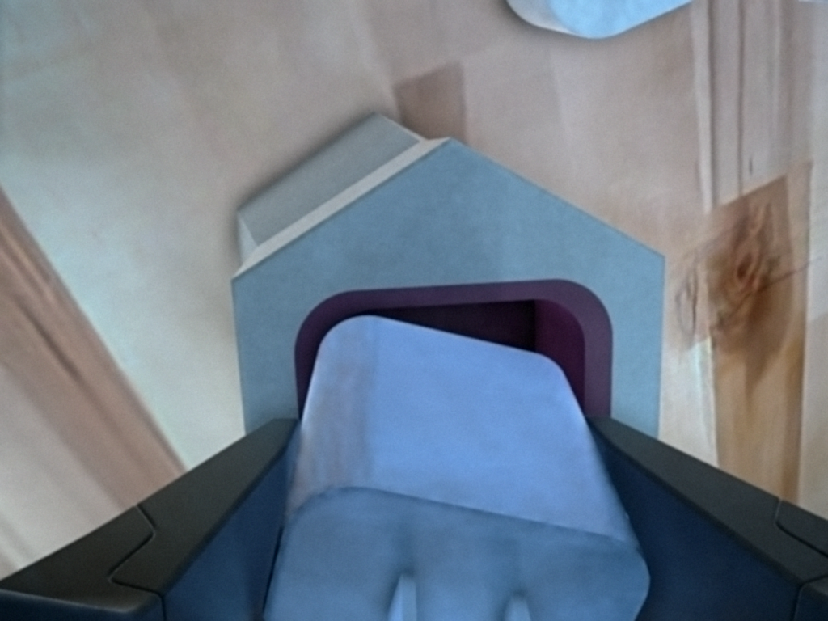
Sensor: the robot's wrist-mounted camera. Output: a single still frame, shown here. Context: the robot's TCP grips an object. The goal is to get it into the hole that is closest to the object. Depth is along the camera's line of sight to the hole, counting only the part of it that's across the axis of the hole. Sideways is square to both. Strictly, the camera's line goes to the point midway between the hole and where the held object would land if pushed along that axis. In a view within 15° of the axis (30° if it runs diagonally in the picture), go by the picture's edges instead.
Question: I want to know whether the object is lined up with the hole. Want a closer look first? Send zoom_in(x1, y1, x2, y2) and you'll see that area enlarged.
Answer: zoom_in(170, 111, 680, 621)
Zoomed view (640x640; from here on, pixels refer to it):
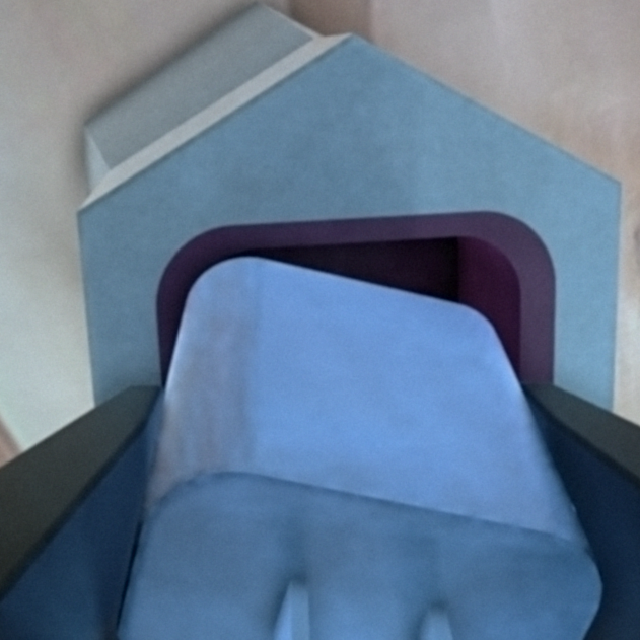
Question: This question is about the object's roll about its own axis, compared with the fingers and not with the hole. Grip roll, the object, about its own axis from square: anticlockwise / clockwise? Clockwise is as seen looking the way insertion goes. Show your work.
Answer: Across its leading end, its midline runs from (178, 334) to (482, 401)
Square in the fingers, that would run from (175, 368) to (490, 368)
So it's rolled about 14° clockwise
=> clockwise
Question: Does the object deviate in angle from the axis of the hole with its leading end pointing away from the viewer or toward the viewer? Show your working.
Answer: Leading end at (333, 368)
30 mm back along its center line: (349, 522)
If it were straight, that would be at (374, 469)
The difference has a component of 40.2 px away from the viewer
At about 8.97 px/mm, that's 40.2 / 8.97 = 4.5 mm
Its tail end leans asin(4.5 / 30) = 9° that way, so its leading end points toward the viewer
=> toward
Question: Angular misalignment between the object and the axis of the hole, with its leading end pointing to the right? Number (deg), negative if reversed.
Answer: +9
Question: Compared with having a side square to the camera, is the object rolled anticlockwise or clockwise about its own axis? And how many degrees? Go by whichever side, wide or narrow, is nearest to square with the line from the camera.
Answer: 21° clockwise
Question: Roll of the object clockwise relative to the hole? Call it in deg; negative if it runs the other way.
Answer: +16
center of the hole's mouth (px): (361, 349)
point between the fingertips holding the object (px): (324, 426)
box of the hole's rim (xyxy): [194, 236, 520, 459]
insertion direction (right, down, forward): [-0.11, -0.21, 0.97]
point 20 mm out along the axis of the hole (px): (389, 403)
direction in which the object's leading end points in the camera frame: [-0.03, -0.40, 0.91]
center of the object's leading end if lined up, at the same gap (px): (369, 365)
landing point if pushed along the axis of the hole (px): (327, 352)
